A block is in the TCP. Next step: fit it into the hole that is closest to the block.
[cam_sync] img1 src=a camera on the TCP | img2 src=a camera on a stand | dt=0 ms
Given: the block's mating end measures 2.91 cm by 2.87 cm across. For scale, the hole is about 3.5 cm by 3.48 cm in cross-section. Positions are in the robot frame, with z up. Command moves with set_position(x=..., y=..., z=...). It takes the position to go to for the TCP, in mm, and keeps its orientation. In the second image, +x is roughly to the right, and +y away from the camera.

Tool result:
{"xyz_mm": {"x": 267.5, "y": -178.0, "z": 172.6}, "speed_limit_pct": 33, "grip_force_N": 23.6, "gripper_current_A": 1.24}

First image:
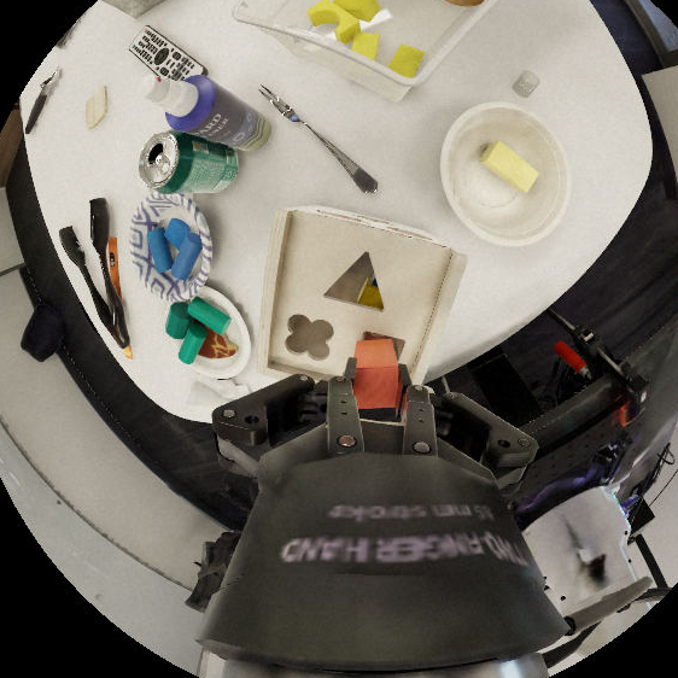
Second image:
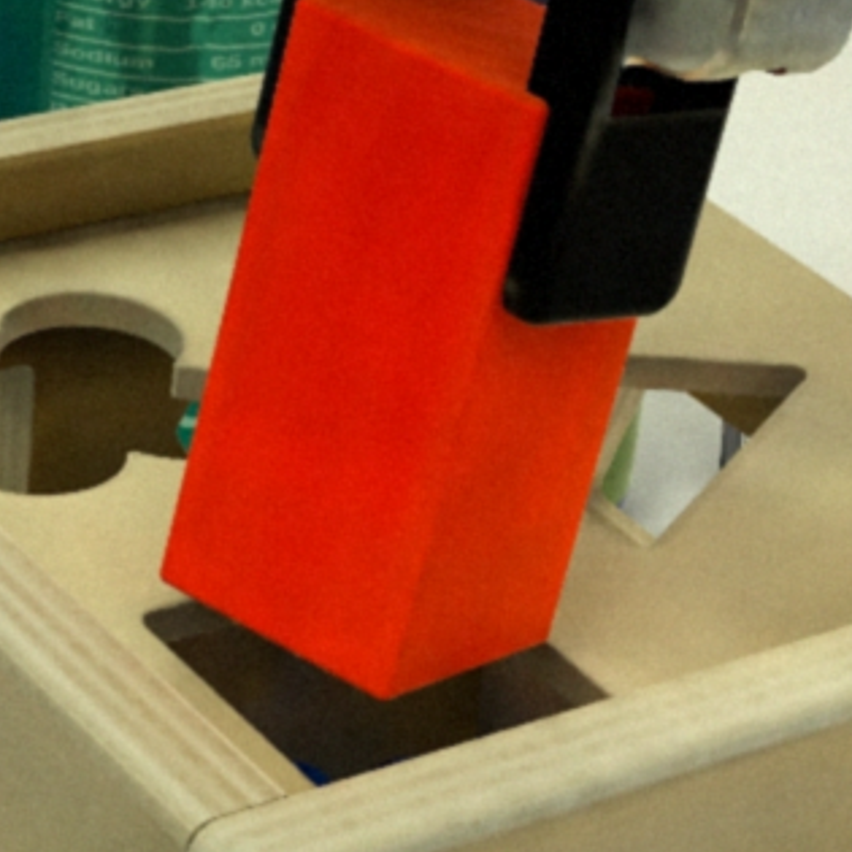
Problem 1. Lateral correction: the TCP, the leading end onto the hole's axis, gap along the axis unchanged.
set_position(x=270.4, y=-180.0, z=172.6)
